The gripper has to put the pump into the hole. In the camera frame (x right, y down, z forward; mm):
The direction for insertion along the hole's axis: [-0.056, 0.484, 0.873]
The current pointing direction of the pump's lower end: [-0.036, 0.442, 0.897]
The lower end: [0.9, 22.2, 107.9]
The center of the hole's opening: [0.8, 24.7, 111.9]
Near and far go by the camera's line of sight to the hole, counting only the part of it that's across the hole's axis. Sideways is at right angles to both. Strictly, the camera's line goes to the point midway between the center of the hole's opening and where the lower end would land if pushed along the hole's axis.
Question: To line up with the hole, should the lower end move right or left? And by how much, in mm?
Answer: Right, 0.2 mm
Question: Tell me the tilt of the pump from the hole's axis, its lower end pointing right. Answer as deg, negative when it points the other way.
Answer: 1
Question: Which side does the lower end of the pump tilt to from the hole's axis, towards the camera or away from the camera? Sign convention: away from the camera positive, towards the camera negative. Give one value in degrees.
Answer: 3
